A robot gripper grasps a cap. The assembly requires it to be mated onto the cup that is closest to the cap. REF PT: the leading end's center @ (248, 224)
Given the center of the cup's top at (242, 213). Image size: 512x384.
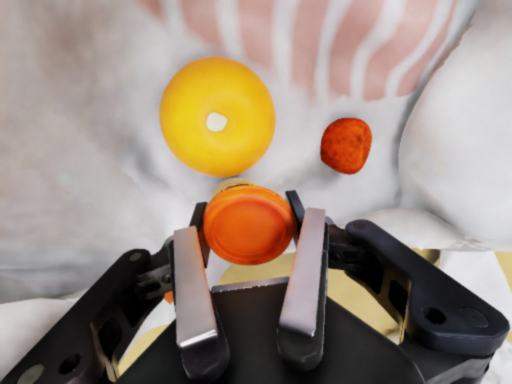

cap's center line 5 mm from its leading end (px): (248, 229)
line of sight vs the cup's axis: 27°
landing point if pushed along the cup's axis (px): (243, 207)

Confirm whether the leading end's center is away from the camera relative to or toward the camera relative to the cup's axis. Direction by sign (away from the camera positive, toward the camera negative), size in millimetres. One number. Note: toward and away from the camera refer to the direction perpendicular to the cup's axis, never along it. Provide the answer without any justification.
-4.5

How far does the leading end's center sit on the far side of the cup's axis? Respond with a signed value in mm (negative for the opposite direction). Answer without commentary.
-4.5

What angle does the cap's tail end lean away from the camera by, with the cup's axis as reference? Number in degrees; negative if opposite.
2

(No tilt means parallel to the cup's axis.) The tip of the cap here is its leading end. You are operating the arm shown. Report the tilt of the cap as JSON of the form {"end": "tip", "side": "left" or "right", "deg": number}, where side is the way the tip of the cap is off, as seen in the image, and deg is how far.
{"end": "tip", "side": "right", "deg": 10}
